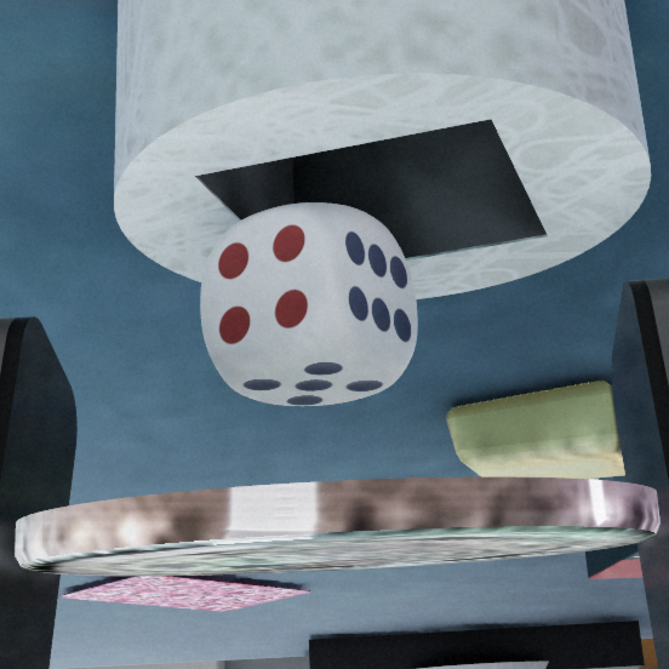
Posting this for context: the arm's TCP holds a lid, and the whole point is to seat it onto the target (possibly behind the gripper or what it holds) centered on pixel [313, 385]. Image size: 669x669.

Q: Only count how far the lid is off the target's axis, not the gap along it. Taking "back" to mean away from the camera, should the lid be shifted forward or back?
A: back
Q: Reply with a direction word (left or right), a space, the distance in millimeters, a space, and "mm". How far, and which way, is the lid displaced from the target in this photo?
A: right 2 mm
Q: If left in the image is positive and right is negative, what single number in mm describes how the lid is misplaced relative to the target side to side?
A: -2 mm
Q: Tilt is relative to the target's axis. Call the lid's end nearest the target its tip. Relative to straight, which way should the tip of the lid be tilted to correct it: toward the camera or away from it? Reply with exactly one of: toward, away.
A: away
